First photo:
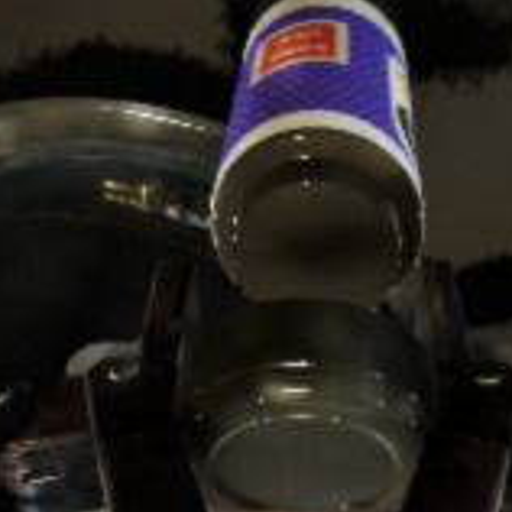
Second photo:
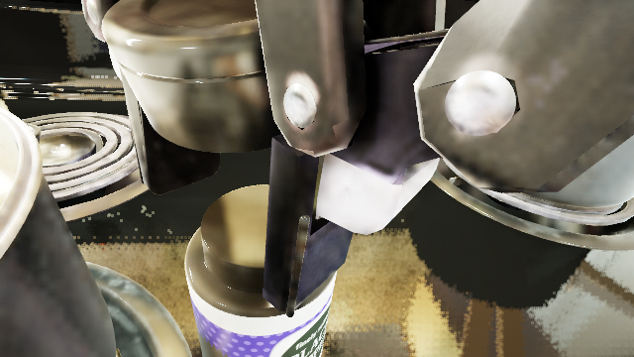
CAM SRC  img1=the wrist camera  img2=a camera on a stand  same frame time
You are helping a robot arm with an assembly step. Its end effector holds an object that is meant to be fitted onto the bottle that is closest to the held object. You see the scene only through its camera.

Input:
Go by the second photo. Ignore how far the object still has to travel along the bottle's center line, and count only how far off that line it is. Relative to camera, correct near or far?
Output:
Far

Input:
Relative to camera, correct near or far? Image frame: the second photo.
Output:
Far

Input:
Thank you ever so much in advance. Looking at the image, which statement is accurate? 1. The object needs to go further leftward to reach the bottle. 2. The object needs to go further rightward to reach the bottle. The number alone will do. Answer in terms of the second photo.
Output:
2

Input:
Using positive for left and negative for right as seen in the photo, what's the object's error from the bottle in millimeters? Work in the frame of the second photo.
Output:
+2.0 mm

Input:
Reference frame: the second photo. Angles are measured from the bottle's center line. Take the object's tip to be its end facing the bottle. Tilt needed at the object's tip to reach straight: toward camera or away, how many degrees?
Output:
Toward, 10.1°

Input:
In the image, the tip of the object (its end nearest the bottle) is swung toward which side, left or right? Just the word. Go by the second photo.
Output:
right
